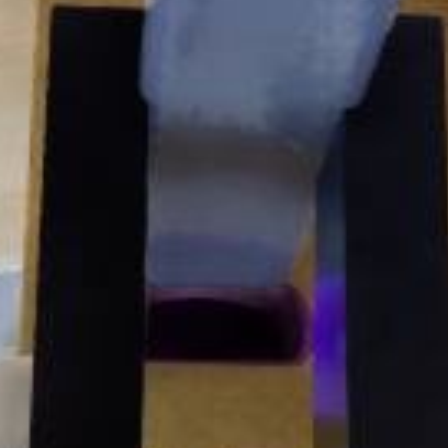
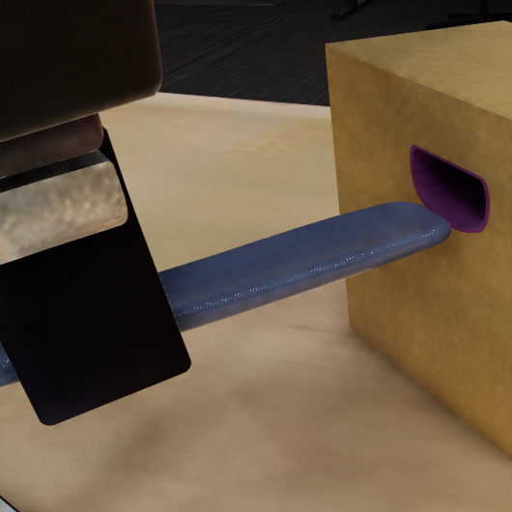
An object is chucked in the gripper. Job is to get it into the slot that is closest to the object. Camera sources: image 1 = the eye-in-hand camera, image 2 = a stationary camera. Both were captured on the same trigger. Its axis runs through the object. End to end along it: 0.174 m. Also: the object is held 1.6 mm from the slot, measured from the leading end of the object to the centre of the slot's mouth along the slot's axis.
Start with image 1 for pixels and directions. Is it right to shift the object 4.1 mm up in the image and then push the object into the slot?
No. That move goes the wrong way. Swing the object's rear end 5° down in the image, pivoting on its leading end. Shift the object 4.1 mm down in the image. Then guide it straight in.
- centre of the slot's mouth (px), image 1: (203, 313)
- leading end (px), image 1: (207, 277)
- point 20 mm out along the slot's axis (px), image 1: (207, 295)
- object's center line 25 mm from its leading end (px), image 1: (217, 224)
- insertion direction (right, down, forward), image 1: [-0.08, 0.21, 0.97]
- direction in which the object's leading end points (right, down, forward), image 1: [-0.10, 0.31, 0.95]
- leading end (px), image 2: (439, 218)
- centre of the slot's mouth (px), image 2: (447, 193)
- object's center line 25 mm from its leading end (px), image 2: (306, 262)
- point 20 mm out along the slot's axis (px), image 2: (341, 217)
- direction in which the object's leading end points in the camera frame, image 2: [0.84, -0.35, 0.42]
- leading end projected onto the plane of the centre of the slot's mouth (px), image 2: (447, 216)
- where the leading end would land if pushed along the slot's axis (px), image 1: (206, 279)
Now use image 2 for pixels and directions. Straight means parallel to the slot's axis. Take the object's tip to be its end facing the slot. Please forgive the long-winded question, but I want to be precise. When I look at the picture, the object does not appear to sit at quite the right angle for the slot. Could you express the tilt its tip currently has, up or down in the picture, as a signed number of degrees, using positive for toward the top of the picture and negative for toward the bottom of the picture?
+5°
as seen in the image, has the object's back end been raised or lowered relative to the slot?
it's been lowered.
